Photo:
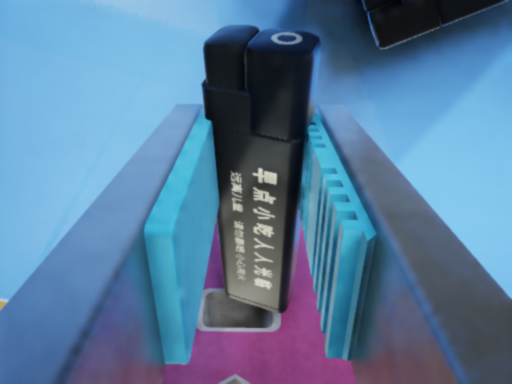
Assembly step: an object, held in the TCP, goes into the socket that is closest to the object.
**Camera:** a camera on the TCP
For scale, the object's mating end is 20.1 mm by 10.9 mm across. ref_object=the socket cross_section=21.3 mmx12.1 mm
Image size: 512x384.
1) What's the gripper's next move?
Turn the object 19 degrees counterclockwise, as seen from its back end. Move the object 0.0064 m left and 0.0049 m closer to the camera. Then push it straight in.
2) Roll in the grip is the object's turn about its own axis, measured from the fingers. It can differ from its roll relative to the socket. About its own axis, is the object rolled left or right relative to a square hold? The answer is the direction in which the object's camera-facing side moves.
Left
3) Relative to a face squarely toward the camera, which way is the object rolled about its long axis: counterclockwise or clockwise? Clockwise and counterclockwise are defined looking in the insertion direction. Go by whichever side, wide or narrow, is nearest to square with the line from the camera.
Clockwise
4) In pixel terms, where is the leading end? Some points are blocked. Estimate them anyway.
(258,291)
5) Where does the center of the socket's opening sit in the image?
(238,309)
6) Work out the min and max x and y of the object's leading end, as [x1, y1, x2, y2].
[222, 269, 294, 317]
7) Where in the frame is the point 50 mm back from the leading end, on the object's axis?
(259,166)
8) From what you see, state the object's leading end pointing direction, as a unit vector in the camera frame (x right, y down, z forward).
[0.01, 0.73, 0.68]
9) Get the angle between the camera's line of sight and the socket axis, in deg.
31 degrees
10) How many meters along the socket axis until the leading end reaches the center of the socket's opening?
0.0013 m
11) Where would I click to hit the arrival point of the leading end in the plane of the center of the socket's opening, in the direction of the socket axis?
(258,294)
